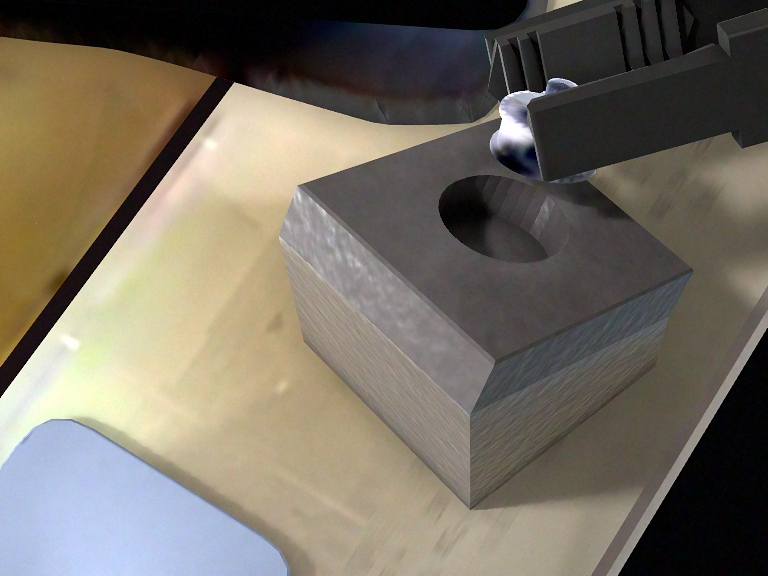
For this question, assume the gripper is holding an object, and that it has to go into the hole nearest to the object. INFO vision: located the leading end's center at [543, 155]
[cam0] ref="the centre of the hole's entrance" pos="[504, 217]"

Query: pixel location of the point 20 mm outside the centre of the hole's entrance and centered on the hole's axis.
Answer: [542, 136]

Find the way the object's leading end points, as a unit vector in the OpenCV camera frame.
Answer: [-0.26, 0.83, 0.49]

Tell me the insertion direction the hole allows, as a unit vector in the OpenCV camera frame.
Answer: [-0.31, 0.74, 0.60]

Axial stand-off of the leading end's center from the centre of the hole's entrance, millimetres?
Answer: 6 mm

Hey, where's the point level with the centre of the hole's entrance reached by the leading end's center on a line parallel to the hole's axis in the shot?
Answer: [532, 180]

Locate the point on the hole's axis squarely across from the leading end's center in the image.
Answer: [516, 192]

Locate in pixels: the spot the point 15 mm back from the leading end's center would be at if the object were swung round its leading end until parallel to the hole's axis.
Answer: [571, 95]

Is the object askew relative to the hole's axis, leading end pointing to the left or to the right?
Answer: right

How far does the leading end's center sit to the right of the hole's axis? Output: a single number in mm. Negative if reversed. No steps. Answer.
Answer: +2

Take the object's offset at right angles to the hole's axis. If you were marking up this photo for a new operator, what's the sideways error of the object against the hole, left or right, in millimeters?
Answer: Right, 2 mm

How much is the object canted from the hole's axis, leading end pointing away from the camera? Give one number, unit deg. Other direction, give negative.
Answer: -7

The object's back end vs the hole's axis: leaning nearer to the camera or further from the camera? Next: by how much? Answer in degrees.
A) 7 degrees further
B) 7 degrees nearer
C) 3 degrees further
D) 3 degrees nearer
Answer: A

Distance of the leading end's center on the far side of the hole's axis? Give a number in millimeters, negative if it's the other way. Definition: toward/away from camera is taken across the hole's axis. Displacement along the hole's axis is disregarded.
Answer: +16
